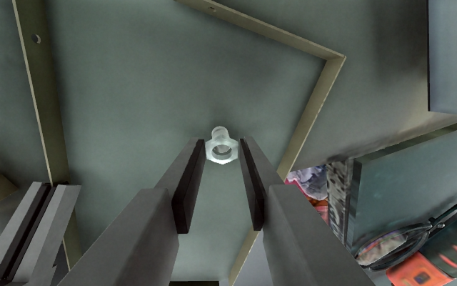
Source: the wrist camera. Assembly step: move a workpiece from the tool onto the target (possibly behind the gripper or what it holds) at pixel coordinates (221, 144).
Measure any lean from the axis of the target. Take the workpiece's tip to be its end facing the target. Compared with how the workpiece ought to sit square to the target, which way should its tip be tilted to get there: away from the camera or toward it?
Away from the camera
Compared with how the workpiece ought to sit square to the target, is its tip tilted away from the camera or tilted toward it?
Toward it
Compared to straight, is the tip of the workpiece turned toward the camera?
Yes
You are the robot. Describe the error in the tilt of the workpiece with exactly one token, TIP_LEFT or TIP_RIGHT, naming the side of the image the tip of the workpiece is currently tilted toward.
TIP_RIGHT
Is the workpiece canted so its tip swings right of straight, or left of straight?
Right
